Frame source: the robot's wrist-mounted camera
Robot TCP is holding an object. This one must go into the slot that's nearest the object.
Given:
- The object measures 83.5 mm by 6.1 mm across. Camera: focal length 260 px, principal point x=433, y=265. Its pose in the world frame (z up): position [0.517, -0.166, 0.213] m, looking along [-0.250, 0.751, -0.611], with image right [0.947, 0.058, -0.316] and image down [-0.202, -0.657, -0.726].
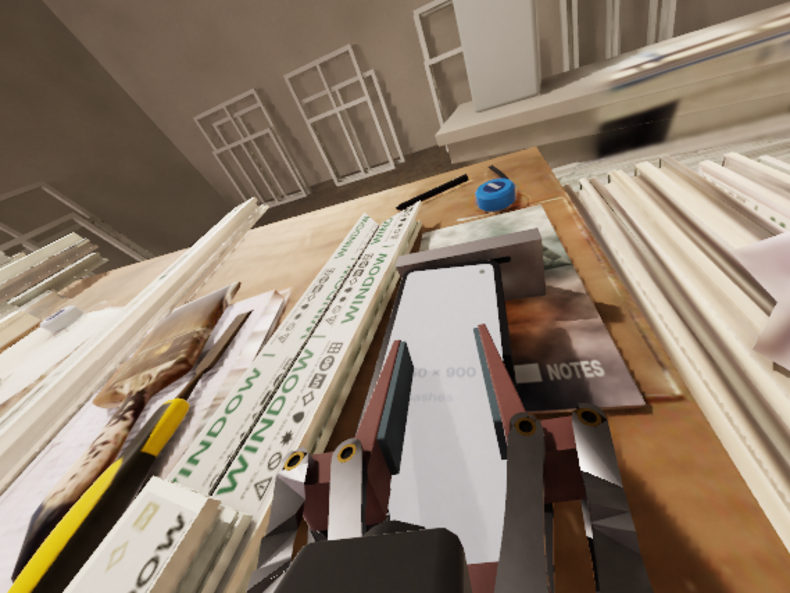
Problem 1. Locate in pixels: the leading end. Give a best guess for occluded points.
x=450, y=265
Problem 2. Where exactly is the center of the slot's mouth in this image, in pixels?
x=463, y=267
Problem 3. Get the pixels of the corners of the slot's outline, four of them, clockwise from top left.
x=418, y=272, x=510, y=255, x=511, y=261, x=420, y=277
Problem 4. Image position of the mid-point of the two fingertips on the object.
x=442, y=348
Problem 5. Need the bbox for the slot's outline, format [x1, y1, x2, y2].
[418, 255, 511, 277]
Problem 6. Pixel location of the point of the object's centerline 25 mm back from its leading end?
x=448, y=285
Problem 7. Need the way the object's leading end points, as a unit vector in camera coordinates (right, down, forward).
[0.11, -0.63, 0.77]
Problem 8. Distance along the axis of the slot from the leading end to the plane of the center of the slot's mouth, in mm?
5.7 mm
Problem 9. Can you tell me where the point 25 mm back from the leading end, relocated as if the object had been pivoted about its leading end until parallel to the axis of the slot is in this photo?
x=448, y=286
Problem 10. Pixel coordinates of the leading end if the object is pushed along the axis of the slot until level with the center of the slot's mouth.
x=450, y=261
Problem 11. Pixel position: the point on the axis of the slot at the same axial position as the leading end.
x=463, y=271
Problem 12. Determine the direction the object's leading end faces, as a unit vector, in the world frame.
[0.04, 1.00, -0.04]
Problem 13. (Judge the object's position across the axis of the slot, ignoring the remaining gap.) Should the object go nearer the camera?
No
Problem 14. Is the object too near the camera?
Yes
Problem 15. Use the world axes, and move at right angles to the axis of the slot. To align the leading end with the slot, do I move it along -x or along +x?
+x
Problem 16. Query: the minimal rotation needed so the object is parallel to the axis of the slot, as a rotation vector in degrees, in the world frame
[2, 0, 0]
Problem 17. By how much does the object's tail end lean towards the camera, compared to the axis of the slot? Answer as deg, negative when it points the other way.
2
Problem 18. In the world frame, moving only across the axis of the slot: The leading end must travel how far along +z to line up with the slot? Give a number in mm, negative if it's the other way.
-9.3
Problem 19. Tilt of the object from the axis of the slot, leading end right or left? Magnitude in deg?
1° right
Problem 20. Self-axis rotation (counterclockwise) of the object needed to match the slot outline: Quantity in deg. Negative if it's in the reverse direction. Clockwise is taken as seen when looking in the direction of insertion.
5
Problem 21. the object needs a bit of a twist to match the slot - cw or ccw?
ccw
